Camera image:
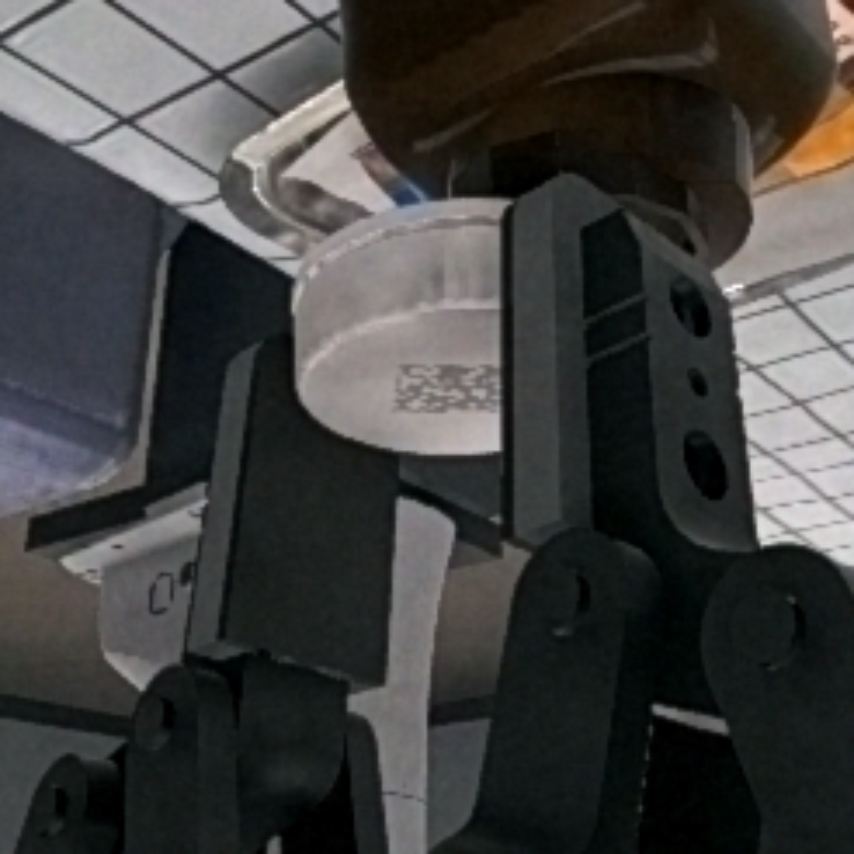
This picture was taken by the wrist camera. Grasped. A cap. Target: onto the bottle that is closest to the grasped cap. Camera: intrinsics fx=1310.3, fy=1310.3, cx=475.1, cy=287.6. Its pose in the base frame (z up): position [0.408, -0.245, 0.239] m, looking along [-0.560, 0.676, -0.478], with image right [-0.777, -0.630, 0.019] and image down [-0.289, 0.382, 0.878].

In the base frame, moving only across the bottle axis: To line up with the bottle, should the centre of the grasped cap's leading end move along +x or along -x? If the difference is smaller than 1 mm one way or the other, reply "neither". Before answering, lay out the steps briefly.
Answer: Move right ≈ 13.7 mm, along [-0.74, -0.67, 0.00]
Move to the far side ≈ 12.3 mm, along [-0.67, 0.74, 0.00]
x: 13.7 × -0.74 + 12.3 × -0.67 = -18.4 mm
=> -x

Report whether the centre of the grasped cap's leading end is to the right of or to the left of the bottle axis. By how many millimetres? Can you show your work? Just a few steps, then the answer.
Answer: Leading end at [463, 290], bottle at [576, 262]
Gap along the axis ≈ 10.1 mm
Pushed straight on, it lands at [462, 215]
Its miss has a component of 111.7 px left
Scale that way ≈ 8.17 px/mm
Offset = 111.7 / 8.17 = 13.7 mm
=> 13.7 mm left

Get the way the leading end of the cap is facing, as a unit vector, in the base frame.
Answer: [0.02, 0.03, -1.00]

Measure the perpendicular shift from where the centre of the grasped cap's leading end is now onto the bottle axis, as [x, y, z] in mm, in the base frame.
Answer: [-18.4, 0.0, 0.0]

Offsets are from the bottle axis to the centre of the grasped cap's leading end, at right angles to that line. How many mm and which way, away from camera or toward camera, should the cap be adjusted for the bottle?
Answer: 12.3 mm away from the camera.

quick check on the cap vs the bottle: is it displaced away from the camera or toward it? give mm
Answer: toward the camera, 12.3 mm

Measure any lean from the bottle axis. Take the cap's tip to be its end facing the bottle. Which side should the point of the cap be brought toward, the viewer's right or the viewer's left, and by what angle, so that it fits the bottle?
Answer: The viewer's right, 2°

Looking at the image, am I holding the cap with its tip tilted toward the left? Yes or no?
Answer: Yes
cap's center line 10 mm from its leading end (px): [467, 368]
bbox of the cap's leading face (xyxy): [294, 196, 631, 364]
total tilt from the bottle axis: 2 deg
